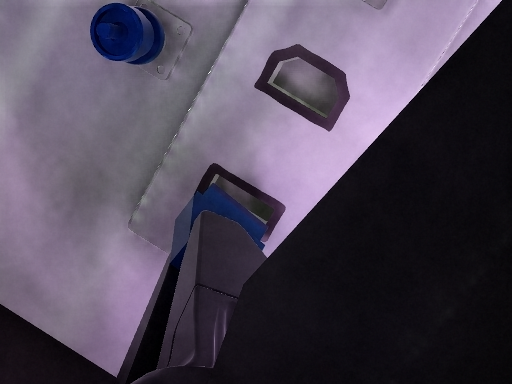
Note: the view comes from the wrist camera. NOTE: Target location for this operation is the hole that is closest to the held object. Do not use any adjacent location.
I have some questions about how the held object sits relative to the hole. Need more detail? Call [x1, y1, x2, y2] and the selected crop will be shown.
[150, 110, 300, 260]
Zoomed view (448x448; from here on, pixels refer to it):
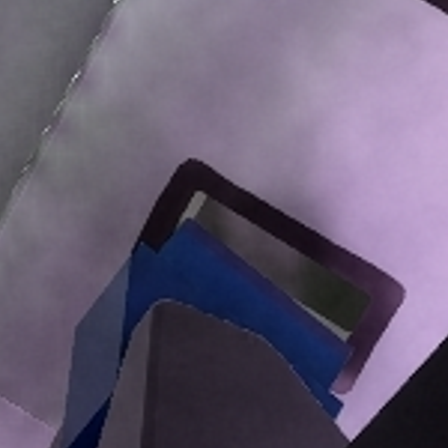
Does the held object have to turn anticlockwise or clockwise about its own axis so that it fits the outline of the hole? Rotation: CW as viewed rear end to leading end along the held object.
Anticlockwise
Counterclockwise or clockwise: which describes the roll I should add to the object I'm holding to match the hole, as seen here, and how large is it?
Counterclockwise, 9°.
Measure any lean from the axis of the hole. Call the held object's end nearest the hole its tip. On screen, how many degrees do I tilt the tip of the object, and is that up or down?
14°, down
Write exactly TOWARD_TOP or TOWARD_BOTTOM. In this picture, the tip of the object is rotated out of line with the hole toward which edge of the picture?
TOWARD_TOP
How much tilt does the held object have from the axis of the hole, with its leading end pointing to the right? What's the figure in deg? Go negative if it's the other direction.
+8
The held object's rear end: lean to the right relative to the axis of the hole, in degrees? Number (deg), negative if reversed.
-8
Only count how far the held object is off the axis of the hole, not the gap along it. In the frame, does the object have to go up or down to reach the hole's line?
It has to go up in the frame.
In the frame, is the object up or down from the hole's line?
It's down from the line in the frame.
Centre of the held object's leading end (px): (251, 306)
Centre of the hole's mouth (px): (265, 275)
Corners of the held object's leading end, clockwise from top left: (188, 216), (354, 349), (312, 394), (150, 265)
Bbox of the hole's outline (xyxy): [158, 187, 374, 362]
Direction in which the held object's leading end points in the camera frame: [0.30, -0.43, 0.85]
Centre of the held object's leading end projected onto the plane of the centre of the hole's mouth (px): (272, 283)
